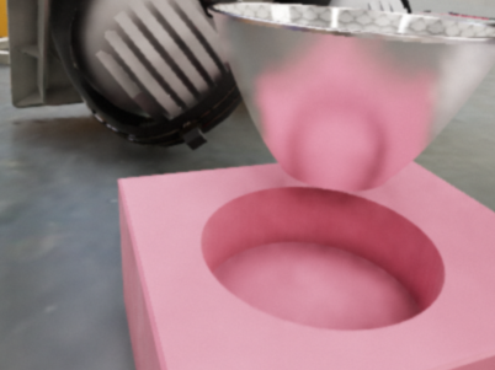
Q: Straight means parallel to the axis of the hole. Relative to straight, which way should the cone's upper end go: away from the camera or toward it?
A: Its upper end should go toward the camera.
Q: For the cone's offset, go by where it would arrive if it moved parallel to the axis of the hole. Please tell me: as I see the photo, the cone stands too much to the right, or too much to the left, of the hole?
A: Too much to the right
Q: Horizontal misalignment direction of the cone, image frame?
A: right
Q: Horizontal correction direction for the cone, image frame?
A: left
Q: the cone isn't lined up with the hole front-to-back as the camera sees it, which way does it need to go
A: forward, toward the camera
